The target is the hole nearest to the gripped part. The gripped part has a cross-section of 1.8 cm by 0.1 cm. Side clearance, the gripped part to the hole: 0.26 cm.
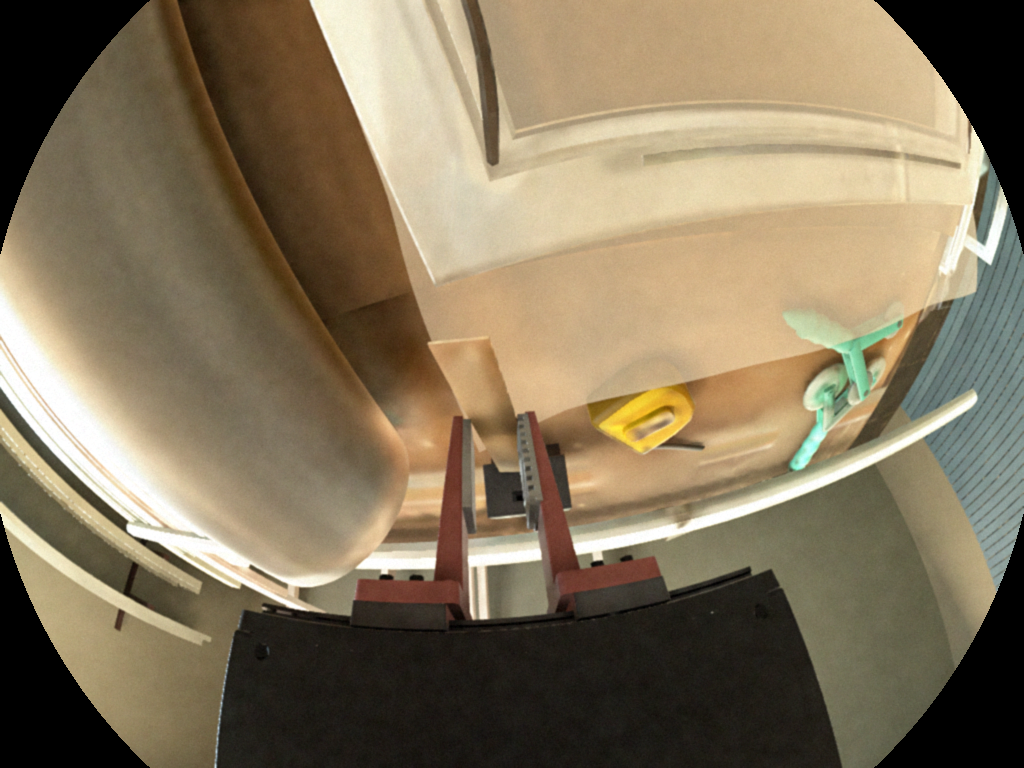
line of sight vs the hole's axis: 5°
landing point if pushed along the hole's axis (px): [520, 477]
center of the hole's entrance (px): [531, 494]
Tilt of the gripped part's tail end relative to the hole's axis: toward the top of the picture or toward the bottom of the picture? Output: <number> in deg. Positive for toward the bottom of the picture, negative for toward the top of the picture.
-12
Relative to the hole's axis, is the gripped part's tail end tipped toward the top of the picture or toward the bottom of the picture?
up
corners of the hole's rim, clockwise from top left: [511, 491], [550, 486], [552, 497], [512, 501]
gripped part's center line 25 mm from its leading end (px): [508, 452]
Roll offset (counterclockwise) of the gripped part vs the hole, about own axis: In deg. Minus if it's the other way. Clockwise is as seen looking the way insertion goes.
-7
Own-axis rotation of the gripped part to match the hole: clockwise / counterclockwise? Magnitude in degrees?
7° counterclockwise
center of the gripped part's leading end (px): [517, 470]
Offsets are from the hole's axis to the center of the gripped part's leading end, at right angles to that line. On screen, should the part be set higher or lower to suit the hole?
lower
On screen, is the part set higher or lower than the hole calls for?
higher
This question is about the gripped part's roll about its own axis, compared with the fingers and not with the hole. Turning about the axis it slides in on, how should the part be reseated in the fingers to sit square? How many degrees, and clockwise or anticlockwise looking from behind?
7 degrees anticlockwise
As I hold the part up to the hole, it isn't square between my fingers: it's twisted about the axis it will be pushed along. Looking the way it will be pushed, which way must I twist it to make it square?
Counterclockwise
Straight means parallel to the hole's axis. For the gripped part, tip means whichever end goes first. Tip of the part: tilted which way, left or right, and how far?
4° to the right
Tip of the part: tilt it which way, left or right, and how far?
4° to the left
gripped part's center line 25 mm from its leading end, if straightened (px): [512, 462]
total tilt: 12°
